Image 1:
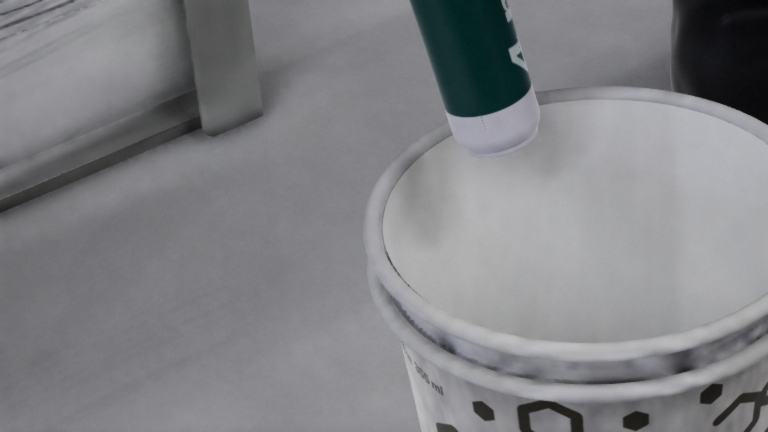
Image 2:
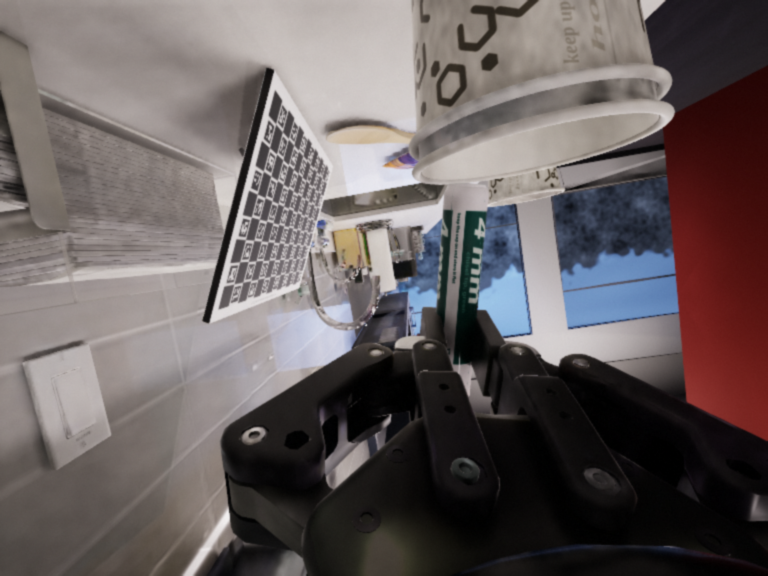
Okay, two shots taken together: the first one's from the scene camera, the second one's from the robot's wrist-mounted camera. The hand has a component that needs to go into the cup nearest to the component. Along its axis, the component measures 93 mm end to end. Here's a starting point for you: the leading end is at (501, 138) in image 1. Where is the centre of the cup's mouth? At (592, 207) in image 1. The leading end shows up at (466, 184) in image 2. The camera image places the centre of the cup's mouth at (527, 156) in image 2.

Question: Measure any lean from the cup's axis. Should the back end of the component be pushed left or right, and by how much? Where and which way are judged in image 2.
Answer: Right, 13°

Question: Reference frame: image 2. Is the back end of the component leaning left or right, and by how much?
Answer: Left, 13°

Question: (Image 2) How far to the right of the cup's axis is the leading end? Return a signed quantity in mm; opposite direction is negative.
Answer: -23.7

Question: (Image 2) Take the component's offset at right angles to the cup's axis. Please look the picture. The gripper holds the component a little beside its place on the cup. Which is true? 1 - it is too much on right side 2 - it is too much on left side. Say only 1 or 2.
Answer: 2

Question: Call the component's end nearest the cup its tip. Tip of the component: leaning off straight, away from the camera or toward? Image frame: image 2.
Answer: Toward

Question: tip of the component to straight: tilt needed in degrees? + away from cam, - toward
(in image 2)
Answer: +4°

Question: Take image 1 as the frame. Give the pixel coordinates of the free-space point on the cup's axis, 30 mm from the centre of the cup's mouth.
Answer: (588, 74)

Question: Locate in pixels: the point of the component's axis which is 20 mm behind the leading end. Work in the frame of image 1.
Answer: (473, 50)

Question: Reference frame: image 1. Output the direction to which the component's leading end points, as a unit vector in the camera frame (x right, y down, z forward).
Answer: [0.29, 0.83, 0.47]

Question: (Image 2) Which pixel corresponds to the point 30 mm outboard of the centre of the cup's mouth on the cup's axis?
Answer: (536, 233)

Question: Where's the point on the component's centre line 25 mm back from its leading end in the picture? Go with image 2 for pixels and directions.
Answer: (461, 246)

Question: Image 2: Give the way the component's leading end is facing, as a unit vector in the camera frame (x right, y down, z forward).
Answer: [0.03, -0.97, -0.22]

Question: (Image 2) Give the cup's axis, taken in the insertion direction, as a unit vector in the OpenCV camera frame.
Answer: [-0.16, -0.98, -0.09]

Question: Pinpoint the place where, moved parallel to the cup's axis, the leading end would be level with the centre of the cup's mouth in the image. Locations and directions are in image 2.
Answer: (464, 169)

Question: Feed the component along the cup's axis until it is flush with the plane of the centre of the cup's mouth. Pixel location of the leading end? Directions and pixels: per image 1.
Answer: (502, 163)

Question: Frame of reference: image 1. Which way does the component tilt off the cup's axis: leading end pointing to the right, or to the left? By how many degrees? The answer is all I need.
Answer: right, 13°

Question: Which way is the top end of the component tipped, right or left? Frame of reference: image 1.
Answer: It's tipped left.
